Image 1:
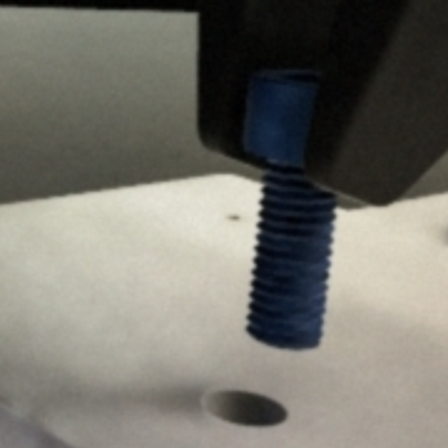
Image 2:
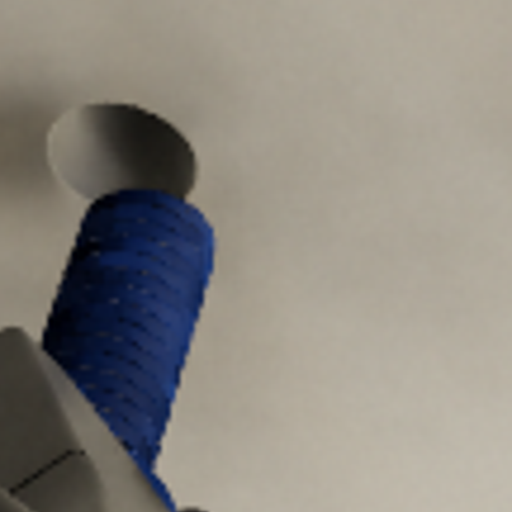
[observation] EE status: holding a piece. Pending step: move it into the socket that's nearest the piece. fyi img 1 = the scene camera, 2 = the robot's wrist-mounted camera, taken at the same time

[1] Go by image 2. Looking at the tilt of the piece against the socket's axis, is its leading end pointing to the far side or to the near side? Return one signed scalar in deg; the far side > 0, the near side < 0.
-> 1
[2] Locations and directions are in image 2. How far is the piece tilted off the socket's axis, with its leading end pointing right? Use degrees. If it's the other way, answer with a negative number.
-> 1
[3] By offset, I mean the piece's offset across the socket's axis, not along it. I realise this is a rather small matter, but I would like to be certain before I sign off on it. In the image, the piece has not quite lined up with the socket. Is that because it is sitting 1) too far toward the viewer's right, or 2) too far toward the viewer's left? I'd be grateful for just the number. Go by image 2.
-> 1
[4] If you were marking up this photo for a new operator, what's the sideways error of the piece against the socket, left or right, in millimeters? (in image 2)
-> Right, 3 mm
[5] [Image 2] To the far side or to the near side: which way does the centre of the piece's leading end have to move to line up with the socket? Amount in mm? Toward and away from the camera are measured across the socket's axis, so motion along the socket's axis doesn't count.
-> Far side, 3 mm
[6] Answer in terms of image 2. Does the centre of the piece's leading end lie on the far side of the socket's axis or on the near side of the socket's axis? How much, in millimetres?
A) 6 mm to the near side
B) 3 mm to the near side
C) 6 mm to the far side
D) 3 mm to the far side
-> B
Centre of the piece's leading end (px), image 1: [283, 337]
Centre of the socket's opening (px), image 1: [244, 407]
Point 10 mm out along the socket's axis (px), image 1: [254, 320]
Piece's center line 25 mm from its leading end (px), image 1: [308, 111]
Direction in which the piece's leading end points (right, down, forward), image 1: [-0.05, 0.98, 0.19]
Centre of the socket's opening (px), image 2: [121, 160]
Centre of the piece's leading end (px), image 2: [149, 237]
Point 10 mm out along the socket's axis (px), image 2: [85, 278]
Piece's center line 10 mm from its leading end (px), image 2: [110, 361]
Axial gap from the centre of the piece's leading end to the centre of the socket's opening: 8 mm
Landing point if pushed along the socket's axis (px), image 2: [175, 145]
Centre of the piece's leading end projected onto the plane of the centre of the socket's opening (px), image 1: [274, 404]
